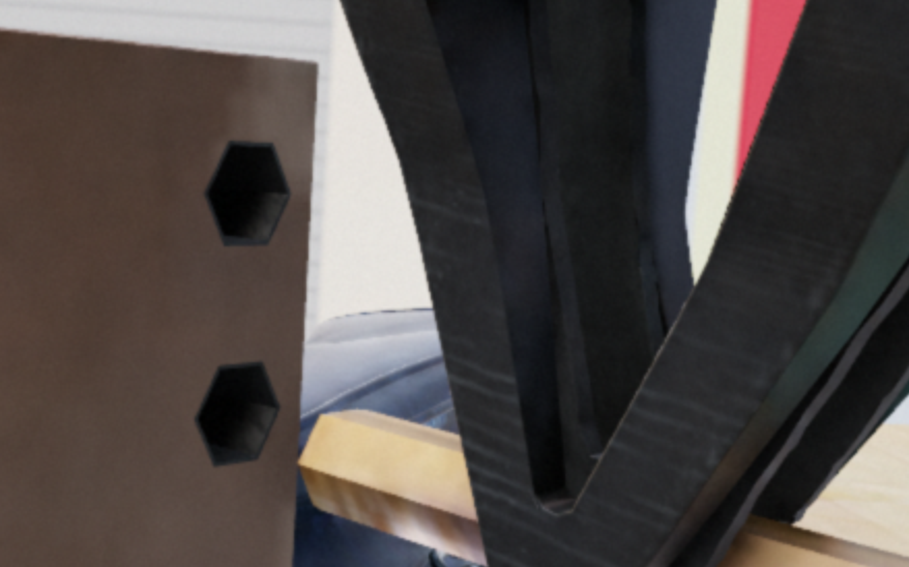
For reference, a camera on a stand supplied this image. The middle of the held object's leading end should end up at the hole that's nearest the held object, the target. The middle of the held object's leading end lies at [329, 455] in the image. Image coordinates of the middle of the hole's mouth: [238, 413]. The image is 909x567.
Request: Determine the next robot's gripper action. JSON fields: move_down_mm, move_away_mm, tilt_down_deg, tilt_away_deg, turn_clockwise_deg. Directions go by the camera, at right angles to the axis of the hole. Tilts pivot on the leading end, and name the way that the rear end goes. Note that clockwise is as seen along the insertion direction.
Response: {"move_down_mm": -2.0, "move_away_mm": 3.4, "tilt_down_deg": -2, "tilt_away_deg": 0, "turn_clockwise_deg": 0}
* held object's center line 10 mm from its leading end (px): [403, 477]
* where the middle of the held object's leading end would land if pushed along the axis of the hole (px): [212, 425]
